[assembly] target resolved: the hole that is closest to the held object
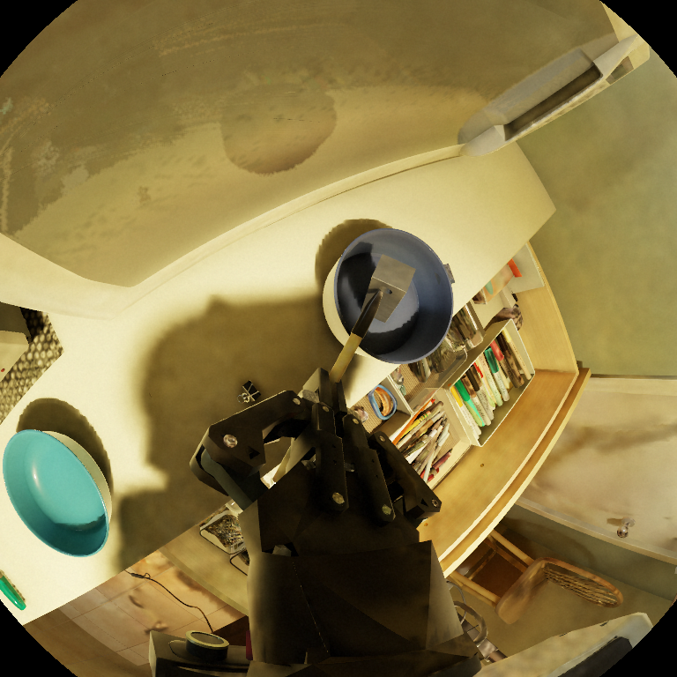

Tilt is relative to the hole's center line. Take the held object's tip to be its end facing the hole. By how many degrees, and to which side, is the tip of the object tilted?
4° to the right
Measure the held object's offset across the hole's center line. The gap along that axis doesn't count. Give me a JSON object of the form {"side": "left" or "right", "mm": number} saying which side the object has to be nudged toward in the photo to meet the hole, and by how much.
{"side": "right", "mm": 3.1}
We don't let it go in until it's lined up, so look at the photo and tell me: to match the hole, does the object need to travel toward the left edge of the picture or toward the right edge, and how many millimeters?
Toward the right edge, 3.1 mm
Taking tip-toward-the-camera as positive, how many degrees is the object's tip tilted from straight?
7 degrees
